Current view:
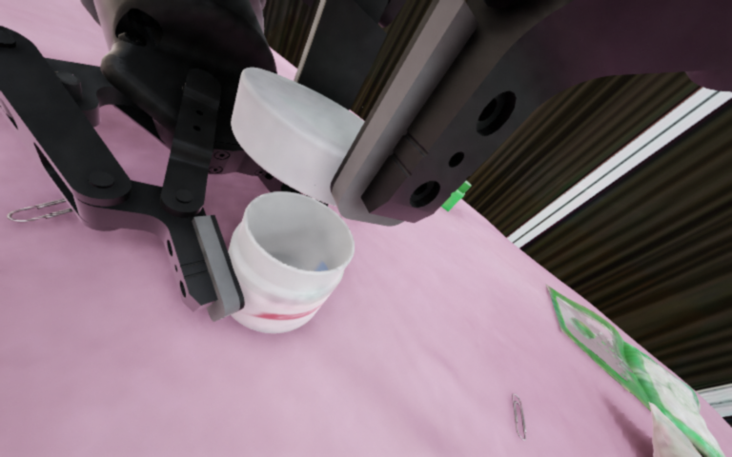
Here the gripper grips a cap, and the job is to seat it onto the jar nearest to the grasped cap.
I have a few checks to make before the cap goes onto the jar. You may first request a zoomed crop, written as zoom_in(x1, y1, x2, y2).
zoom_in(180, 50, 470, 340)
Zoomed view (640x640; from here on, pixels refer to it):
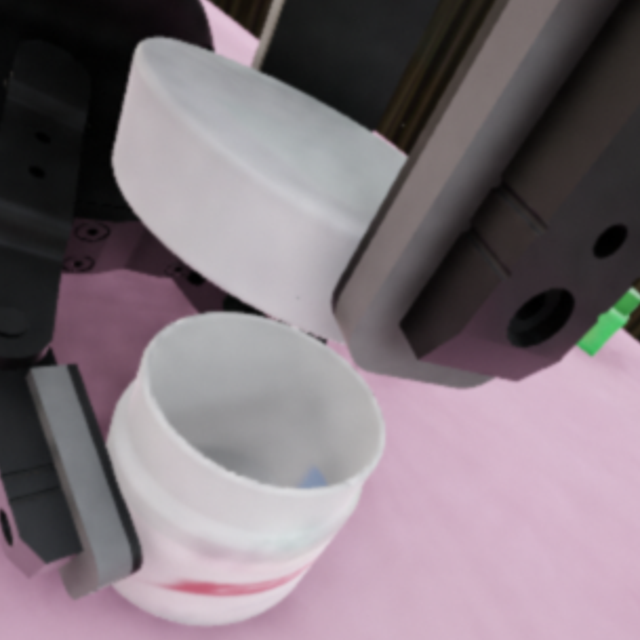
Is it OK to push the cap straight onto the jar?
Not yet. Move the cap 5.2 mm to the right. Then push it straight on.
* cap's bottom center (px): (318,239)
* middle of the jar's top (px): (280,389)
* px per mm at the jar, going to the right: 5.5
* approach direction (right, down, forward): [-0.50, 0.68, 0.53]
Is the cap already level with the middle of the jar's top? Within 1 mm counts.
no
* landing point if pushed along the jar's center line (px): (255,374)
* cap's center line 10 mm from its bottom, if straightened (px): (346,179)
